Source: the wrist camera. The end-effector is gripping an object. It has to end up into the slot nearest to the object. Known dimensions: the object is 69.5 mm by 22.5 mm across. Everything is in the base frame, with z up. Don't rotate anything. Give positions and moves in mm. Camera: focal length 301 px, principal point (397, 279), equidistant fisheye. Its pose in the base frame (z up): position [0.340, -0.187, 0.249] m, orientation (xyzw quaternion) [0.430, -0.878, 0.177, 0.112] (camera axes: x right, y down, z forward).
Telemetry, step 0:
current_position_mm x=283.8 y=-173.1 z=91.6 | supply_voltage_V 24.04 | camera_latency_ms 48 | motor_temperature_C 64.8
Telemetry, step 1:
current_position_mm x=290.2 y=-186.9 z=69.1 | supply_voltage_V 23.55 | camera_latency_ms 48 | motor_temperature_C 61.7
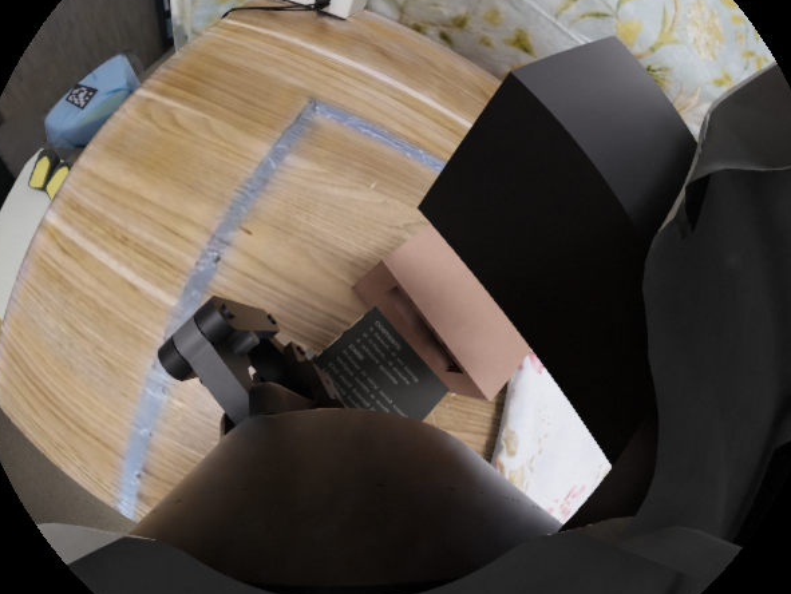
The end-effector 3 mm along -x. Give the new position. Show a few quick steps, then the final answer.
Now at x=290.2 y=-186.9 z=69.1
Move by x=-3.0 y=0.0 z=0.0
x: 290.2 - 3.0 = 287.2
y: -186.9 + 0.0 = -186.9
z: 69.1 + 0.0 = 69.1
Answer: x=287.2 y=-186.9 z=69.1
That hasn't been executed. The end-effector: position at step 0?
x=283.8 y=-173.1 z=91.6
